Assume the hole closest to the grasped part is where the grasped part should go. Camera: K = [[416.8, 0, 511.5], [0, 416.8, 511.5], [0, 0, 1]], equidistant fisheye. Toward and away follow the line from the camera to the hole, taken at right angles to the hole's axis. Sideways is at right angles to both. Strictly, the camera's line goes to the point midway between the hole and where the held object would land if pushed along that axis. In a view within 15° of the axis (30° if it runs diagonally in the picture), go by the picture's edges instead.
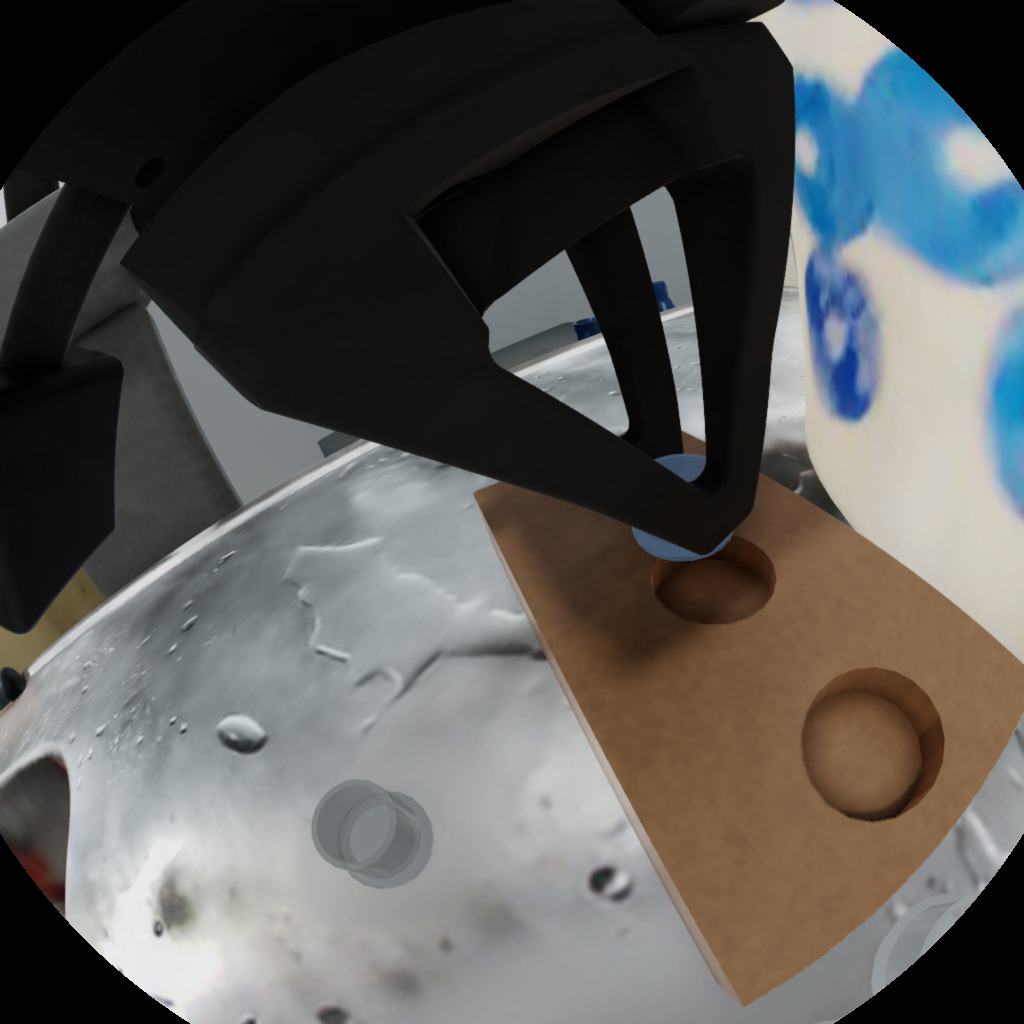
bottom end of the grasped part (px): (683, 527)
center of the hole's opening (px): (713, 573)
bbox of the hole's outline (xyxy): [651, 533, 775, 624]
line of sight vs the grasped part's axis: 53 deg
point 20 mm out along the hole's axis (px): (715, 485)
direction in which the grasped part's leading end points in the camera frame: [0.28, 0.82, 0.51]
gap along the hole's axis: 0.9 mm
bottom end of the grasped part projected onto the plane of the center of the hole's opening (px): (683, 530)
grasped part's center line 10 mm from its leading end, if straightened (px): (681, 488)
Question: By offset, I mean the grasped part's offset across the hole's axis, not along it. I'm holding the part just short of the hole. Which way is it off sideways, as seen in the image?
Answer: Left.
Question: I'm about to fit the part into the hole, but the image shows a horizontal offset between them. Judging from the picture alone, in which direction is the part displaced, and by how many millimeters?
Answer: Left, 6.4 mm.
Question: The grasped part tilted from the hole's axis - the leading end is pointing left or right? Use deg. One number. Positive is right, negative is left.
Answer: 1
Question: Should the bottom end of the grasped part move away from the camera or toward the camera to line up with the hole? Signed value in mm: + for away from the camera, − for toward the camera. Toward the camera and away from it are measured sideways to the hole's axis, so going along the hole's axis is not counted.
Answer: -13.5
